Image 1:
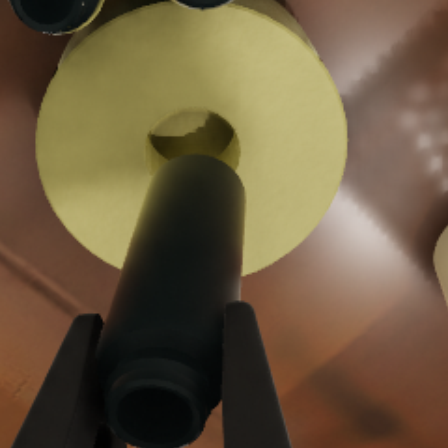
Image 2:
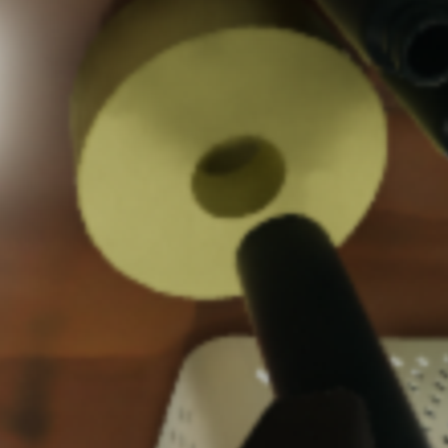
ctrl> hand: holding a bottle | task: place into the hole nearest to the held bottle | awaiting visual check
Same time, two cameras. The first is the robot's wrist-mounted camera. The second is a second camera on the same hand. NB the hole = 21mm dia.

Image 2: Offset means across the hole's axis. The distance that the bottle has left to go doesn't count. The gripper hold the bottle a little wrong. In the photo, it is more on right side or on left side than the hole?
Right side
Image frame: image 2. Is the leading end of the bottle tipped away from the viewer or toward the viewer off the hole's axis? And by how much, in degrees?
Away, 6 degrees
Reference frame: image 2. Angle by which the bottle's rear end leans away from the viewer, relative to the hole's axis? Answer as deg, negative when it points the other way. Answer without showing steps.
-6
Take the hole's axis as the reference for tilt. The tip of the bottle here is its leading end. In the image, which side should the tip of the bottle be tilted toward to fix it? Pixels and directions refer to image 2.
Left
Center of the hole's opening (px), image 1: (192, 152)
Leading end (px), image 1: (196, 197)
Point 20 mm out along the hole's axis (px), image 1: (194, 191)
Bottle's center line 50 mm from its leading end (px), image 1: (166, 355)
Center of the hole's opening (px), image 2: (239, 178)
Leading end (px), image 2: (283, 254)
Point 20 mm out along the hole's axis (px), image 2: (263, 237)
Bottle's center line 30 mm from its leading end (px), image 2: (326, 364)
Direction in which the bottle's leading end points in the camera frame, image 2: [-0.33, -0.54, 0.77]
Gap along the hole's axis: 26.7 mm
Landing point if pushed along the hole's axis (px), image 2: (247, 174)
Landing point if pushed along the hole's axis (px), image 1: (193, 144)
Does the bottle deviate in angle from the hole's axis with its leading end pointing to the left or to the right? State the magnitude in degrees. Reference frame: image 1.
Right, 6 degrees
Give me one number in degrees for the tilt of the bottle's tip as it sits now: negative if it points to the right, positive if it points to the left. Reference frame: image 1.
-6°
